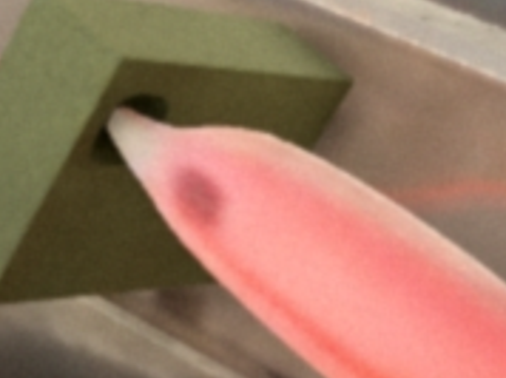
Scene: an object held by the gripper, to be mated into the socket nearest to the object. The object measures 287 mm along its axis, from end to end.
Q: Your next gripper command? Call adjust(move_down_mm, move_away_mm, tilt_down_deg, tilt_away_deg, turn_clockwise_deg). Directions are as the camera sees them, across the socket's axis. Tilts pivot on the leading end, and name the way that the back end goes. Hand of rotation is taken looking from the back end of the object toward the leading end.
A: adjust(0.1, 6.6, 3, 9, 0)
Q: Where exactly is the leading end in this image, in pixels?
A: (118, 120)
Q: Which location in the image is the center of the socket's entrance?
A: (130, 130)
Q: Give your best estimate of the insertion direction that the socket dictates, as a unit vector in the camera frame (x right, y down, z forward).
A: [-0.68, -0.61, 0.41]
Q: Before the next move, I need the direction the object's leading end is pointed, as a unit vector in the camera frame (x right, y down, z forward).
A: [-0.67, -0.52, 0.54]
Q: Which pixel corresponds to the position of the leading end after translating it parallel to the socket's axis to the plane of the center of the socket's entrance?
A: (113, 115)
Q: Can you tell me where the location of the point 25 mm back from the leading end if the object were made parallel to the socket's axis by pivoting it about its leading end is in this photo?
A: (233, 220)
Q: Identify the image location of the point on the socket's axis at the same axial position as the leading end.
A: (135, 135)
